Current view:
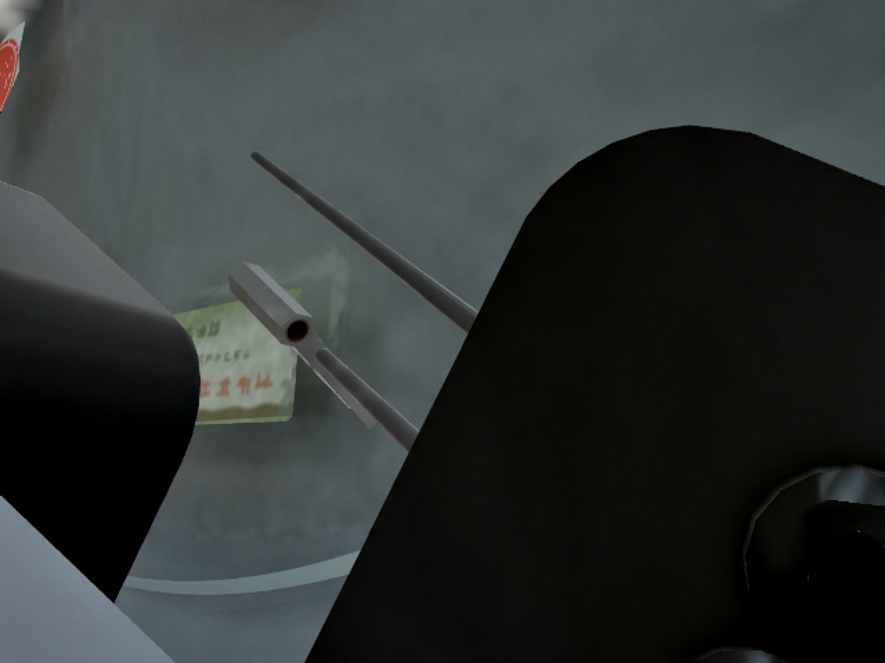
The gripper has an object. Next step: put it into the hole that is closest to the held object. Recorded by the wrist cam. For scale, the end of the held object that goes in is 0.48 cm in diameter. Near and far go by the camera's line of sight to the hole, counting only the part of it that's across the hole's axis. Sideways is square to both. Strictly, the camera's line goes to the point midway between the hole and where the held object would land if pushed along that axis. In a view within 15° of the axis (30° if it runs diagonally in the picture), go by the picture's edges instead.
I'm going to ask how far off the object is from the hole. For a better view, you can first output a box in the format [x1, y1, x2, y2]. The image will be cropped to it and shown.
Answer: [250, 280, 390, 420]
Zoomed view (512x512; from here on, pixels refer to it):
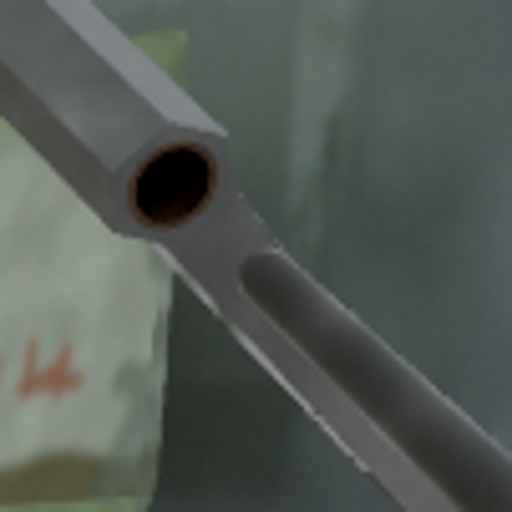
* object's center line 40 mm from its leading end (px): (468, 468)

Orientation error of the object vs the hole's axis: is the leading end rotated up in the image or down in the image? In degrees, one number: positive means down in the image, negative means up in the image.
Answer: 1
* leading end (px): (259, 269)
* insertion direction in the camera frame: [-0.56, -0.45, 0.70]
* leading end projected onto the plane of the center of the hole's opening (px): (171, 182)
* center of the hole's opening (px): (173, 185)

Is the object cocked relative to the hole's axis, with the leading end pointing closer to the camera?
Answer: no

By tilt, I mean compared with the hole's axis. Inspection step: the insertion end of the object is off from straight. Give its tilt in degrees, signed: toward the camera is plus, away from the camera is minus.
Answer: -13°
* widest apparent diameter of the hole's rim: 84 px
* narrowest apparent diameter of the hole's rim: 64 px
